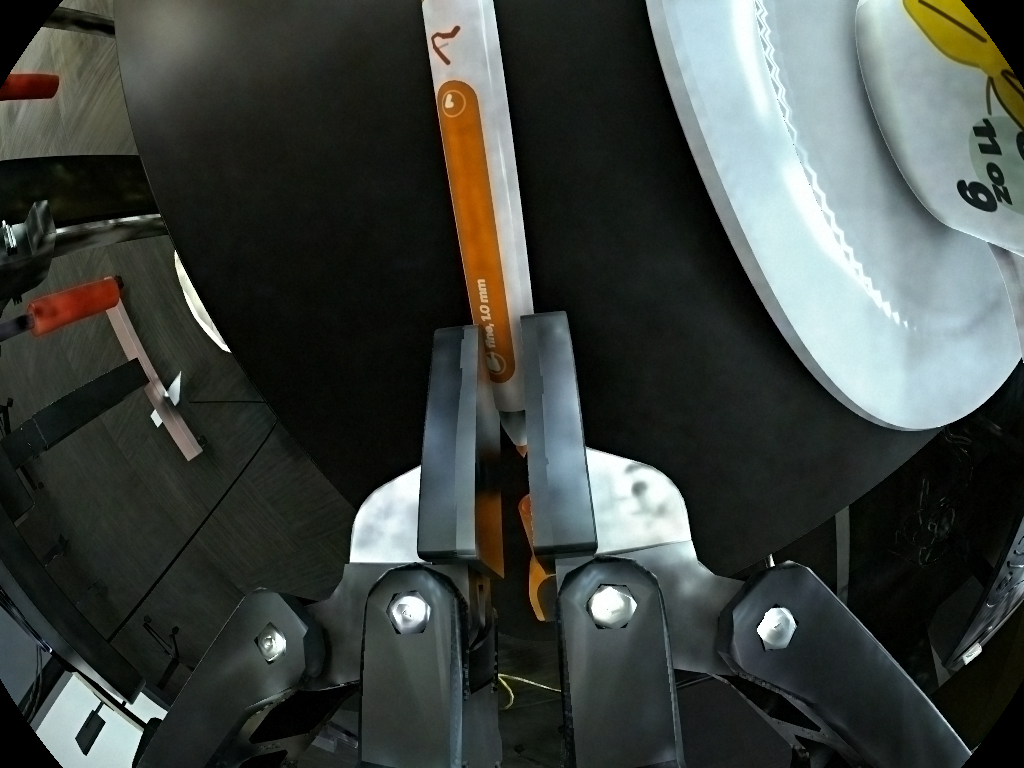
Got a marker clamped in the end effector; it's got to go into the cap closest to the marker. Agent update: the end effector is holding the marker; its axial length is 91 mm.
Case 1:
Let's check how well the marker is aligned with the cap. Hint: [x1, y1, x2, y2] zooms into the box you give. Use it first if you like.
[400, 370, 650, 620]
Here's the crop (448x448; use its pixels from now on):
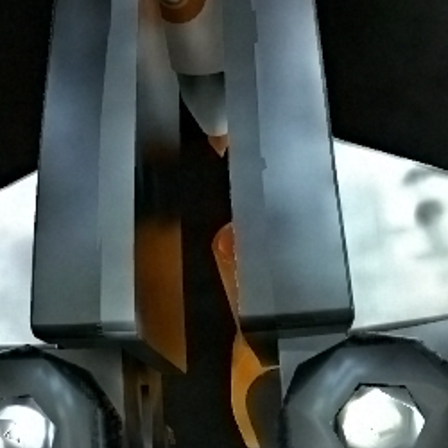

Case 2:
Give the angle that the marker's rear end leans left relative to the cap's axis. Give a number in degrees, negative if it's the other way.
-5

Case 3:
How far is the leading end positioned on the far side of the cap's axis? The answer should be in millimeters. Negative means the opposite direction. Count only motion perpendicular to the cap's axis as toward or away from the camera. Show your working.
Leading end at (222, 157), cap at (248, 237)
Gap along the axis ≈ 16.0 mm
Pushed straight in, it lands at (250, 257)
Its miss has a component of 19.6 px closer to the camera
Scale that way ≈ 4.63 px/mm
Offset = 19.6 / 4.63 = 4.2 mm
So: -4.2

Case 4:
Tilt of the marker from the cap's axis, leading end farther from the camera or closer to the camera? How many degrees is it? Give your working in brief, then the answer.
Leading end at (222, 157)
10 mm back along its center line: (212, 91)
If it were straight, that would be at (201, 84)
The difference has a component of 7.5 px closer to the camera
At about 3.85 px/mm, that's 7.5 / 3.85 = 1.9 mm
Its rear end leans asin(1.9 / 10) = 11° that way, so its leading end points farther from the camera
So: 11° farther
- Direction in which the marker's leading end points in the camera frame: [0.13, 0.84, 0.52]
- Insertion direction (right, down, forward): [0.24, 0.90, 0.35]
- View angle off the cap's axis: 52°
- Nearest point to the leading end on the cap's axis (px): (221, 139)
